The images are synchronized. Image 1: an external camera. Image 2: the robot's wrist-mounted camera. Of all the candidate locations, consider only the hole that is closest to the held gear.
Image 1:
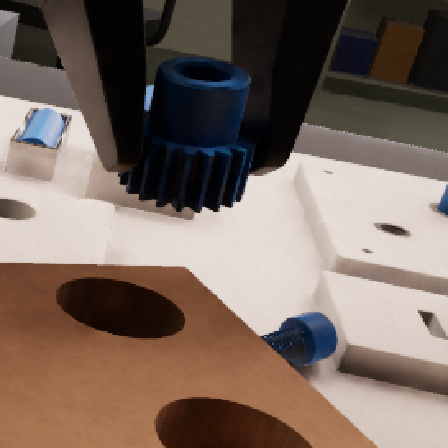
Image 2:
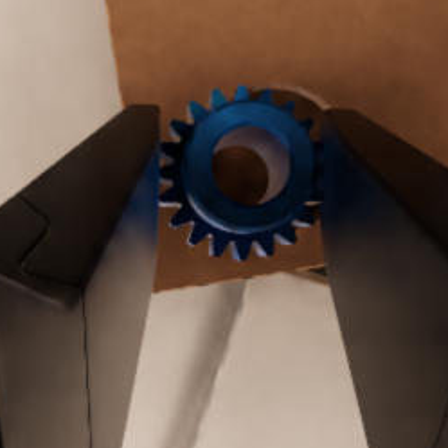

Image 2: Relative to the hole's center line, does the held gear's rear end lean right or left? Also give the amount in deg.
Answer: right, 6 degrees

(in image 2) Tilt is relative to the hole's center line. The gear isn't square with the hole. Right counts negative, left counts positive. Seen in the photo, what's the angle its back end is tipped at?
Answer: -6°

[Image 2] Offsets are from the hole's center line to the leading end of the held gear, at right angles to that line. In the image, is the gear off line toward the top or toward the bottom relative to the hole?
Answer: Toward the bottom

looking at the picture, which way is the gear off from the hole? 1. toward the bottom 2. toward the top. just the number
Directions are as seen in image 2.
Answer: 1

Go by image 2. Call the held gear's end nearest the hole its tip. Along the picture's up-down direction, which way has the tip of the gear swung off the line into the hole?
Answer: Downward

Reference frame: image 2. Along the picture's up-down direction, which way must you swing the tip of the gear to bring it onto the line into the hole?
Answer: Upward
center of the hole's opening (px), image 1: [120, 306]
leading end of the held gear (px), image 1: [180, 184]
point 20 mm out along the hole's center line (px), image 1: [146, 206]
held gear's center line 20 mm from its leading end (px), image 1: [203, 74]
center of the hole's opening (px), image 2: [275, 157]
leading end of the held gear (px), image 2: [236, 178]
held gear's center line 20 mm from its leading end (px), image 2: [250, 165]
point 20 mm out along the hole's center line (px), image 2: [279, 158]
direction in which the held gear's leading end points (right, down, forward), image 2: [0.00, 0.16, 0.99]
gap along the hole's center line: 24 mm
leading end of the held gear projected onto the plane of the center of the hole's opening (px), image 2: [238, 174]
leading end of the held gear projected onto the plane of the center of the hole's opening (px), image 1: [147, 302]

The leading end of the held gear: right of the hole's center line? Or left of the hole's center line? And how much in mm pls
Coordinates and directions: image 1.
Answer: right, 5 mm

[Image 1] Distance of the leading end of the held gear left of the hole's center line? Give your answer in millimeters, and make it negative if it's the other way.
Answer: -5
